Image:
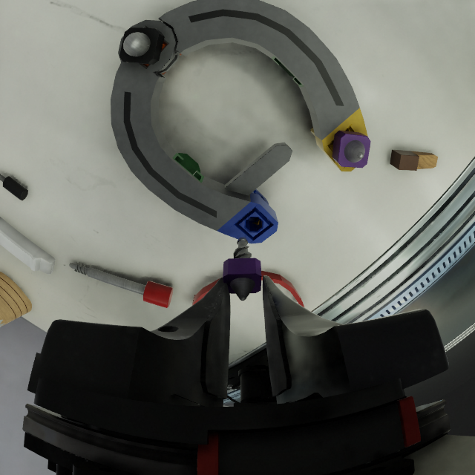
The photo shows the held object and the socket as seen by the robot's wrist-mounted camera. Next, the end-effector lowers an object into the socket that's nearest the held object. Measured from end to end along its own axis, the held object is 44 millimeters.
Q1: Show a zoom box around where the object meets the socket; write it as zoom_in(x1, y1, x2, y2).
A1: zoom_in(190, 190, 290, 290)
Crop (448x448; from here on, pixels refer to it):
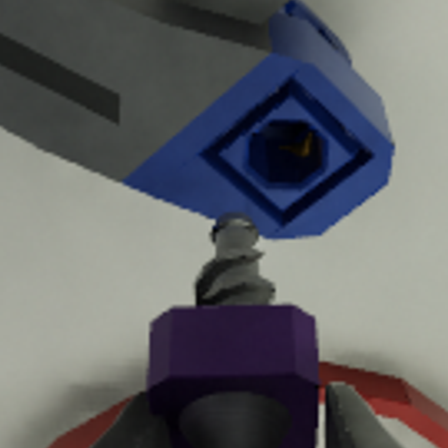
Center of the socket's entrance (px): [286, 155]
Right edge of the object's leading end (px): [255, 221]
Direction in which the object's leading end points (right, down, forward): [0.01, -0.73, 0.68]
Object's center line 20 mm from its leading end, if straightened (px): [235, 310]
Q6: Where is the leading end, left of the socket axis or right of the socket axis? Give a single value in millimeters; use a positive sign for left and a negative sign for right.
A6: 8.5
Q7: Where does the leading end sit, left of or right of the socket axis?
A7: Left
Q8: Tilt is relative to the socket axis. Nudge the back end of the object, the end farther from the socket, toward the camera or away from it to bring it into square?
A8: Toward the camera
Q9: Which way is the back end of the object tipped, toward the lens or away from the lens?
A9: Away from the lens
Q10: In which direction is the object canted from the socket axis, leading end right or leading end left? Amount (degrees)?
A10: 1 degree right
